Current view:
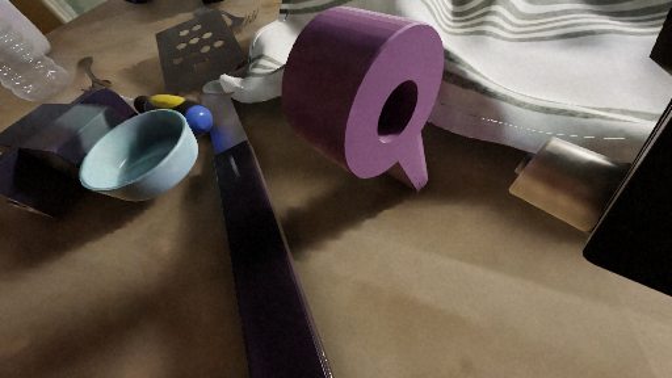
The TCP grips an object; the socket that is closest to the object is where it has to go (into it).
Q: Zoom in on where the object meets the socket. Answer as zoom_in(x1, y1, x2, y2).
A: zoom_in(340, 0, 660, 320)
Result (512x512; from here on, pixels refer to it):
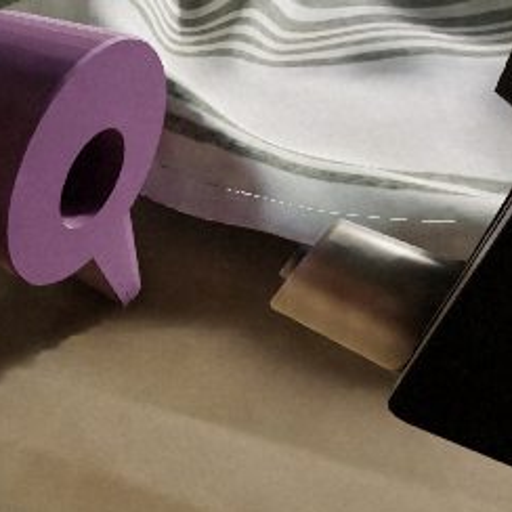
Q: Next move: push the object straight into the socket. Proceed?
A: Yes. It's lined up and straight, so push it straight in.
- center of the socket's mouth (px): (93, 181)
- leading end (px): (290, 258)
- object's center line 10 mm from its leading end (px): (372, 296)
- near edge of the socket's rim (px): (68, 171)
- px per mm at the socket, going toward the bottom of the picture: 5.5
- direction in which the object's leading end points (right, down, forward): [-0.68, -0.54, 0.50]
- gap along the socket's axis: 34.9 mm
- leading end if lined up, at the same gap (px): (285, 267)
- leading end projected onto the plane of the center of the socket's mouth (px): (93, 172)
